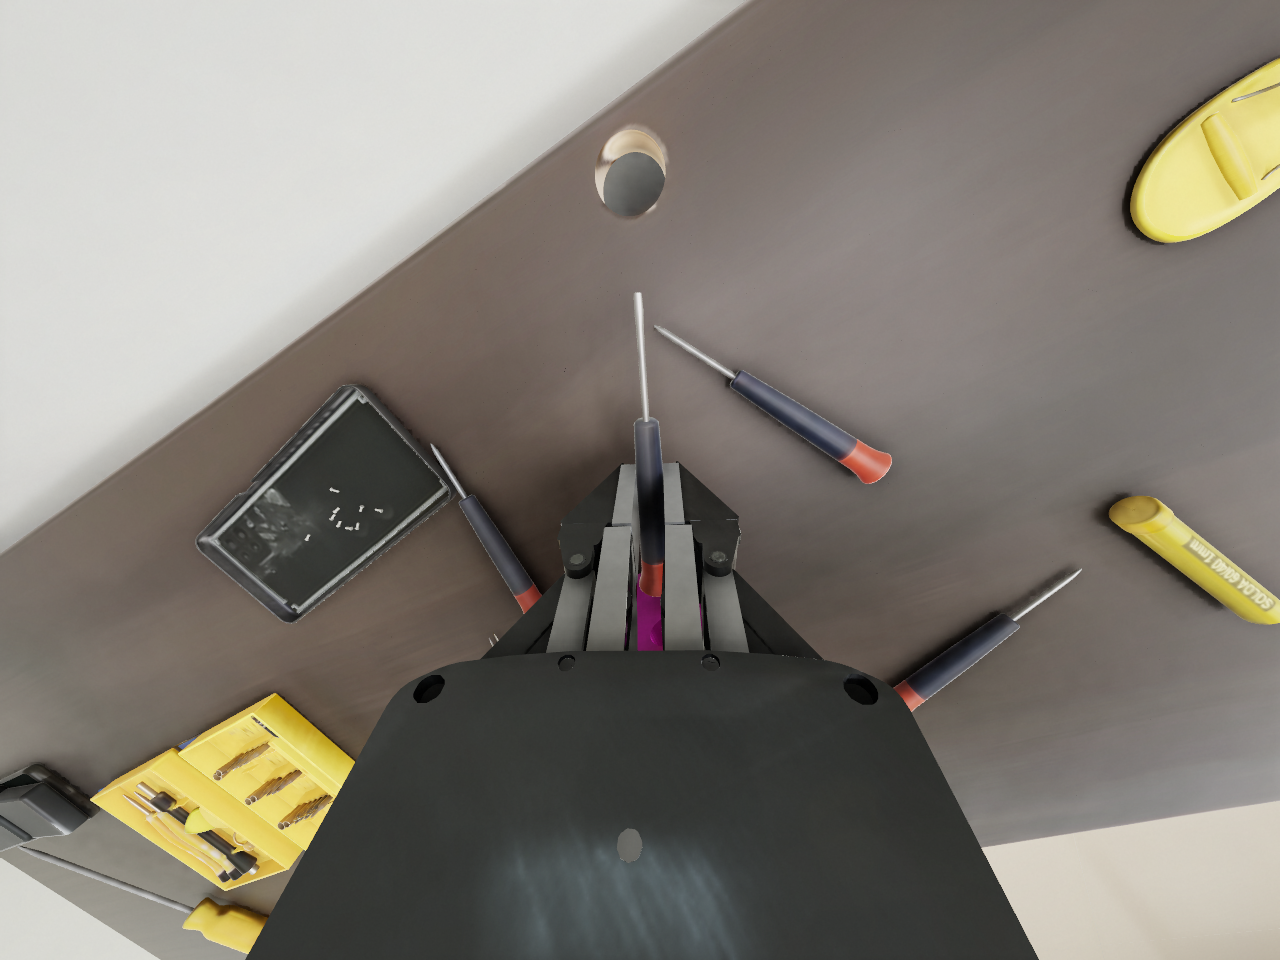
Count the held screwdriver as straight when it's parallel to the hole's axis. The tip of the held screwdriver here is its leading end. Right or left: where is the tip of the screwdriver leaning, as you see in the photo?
left
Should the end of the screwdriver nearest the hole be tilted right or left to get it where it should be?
right
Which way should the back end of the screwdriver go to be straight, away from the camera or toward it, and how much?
Away from the camera, 16 degrees.
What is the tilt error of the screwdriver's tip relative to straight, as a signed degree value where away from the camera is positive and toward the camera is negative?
+16°
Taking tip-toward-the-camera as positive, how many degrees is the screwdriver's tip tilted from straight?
-16 degrees
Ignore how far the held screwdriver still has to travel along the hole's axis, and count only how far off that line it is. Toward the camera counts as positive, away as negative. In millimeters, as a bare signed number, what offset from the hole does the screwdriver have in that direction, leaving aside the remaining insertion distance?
-18.2
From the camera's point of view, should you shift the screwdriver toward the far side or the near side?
The near side
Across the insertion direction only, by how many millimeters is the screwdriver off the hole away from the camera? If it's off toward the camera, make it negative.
+18.2 mm
